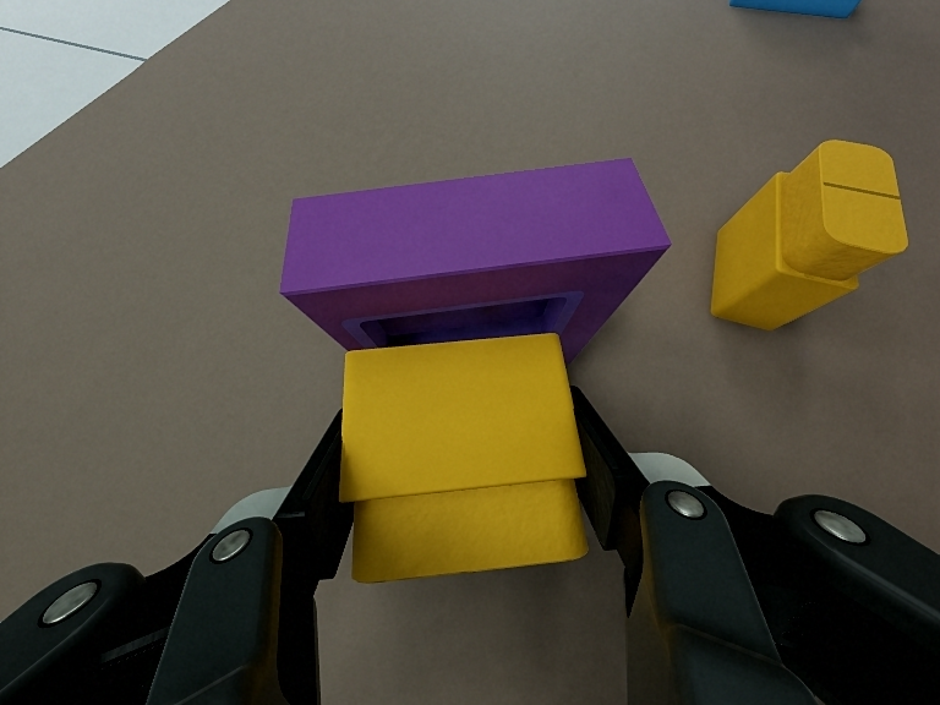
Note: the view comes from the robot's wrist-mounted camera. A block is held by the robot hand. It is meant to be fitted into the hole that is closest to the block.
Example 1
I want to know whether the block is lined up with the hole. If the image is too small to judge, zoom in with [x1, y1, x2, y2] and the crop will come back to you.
[210, 150, 640, 580]
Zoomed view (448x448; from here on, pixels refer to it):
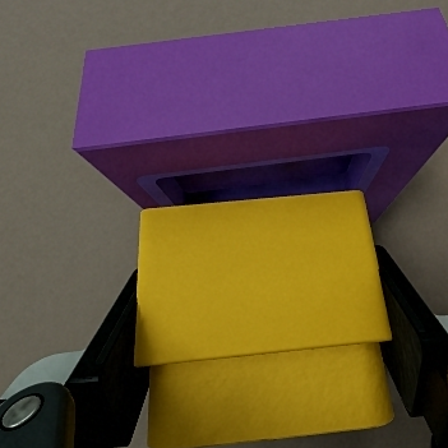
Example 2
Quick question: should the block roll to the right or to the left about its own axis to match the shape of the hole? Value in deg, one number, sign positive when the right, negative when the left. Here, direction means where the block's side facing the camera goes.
-2
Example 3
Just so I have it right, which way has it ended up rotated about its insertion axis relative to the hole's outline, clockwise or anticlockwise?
Clockwise
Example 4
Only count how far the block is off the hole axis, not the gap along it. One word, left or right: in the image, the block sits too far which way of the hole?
left
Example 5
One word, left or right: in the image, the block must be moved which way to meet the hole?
right
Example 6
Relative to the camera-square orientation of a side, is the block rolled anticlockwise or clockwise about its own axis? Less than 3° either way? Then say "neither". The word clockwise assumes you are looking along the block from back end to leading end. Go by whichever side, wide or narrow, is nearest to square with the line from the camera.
neither
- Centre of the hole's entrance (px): (266, 189)
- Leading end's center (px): (255, 217)
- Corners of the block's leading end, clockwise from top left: (137, 208), (365, 188), (341, 224), (171, 240)
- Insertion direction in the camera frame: [-0.12, -0.92, 0.37]
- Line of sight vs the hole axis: 64°
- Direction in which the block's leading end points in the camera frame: [-0.10, -0.93, 0.36]
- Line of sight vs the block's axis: 70°
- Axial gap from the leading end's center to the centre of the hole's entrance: 9.5 mm
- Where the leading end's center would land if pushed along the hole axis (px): (252, 190)
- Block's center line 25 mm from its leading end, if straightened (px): (264, 298)
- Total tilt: 1°
